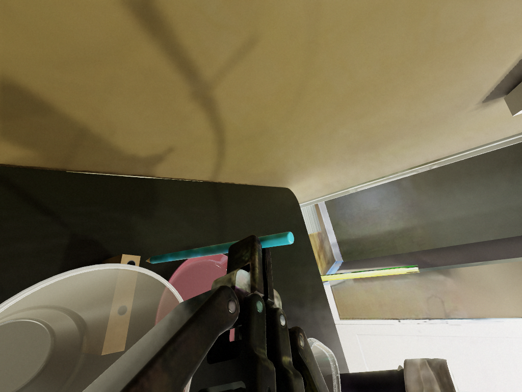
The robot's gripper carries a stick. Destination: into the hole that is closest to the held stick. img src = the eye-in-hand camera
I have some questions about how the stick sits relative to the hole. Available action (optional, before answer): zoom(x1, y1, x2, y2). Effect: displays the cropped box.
zoom(100, 210, 200, 310)
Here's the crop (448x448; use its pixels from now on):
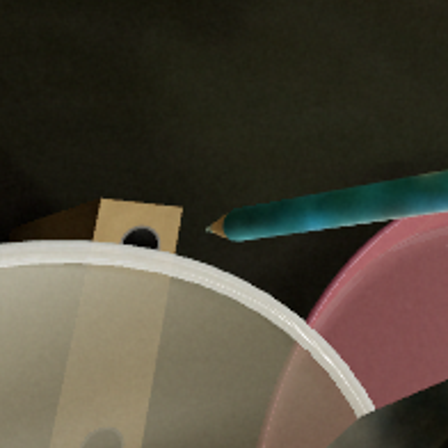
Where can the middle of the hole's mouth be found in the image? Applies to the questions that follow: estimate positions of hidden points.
(140, 245)
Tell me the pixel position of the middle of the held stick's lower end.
(207, 229)
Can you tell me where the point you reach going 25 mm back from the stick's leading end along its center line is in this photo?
(262, 220)
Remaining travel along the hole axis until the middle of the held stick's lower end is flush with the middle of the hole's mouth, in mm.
19.9 mm
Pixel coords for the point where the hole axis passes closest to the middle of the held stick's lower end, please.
(184, 233)
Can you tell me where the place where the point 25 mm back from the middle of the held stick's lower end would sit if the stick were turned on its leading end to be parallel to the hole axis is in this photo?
(269, 212)
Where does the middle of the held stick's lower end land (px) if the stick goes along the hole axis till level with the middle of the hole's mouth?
(163, 241)
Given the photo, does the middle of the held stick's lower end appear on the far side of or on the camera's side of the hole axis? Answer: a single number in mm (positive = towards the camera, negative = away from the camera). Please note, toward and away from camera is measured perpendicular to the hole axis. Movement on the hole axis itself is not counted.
-5.3
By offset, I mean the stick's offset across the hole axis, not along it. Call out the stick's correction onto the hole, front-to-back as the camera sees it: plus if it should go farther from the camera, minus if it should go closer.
-5.3 mm
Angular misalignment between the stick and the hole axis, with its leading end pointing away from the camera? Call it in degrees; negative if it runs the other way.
4.2
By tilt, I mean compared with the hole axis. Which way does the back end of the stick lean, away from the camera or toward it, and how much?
Toward the camera, 4.2 degrees.
